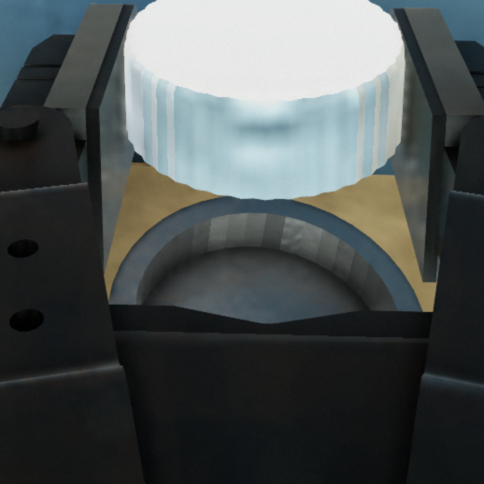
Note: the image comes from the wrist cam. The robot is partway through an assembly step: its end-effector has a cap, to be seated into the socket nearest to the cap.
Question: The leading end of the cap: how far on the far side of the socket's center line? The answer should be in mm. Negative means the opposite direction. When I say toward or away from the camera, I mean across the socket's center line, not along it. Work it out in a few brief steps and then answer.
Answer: Leading end at (263, 119), socket at (268, 317)
Gap along the axis ≈ 38.1 mm
Pushed straight in, it lands at (233, 296)
Its miss has a component of 13.0 px to the far side
Scale that way ≈ 5.27 px/mm
Offset = 13.0 / 5.27 = 2.5 mm
Answer: 2.5
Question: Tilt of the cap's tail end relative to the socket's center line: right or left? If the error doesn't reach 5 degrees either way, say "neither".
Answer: left
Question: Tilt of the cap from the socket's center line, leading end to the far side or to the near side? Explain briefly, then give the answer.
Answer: Leading end at (263, 119)
10 mm back along its center line: (264, 56)
If it were straight, that would be at (272, 65)
The difference has a component of 8.8 px to the far side
At about 4.61 px/mm, that's 8.8 / 4.61 = 1.9 mm
Its tail end leans asin(1.9 / 10) = 11° that way, so its leading end points to the near side
Answer: near side
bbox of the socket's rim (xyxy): [134, 213, 402, 448]
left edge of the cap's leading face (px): (129, 108)
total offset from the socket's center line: 6.6 mm
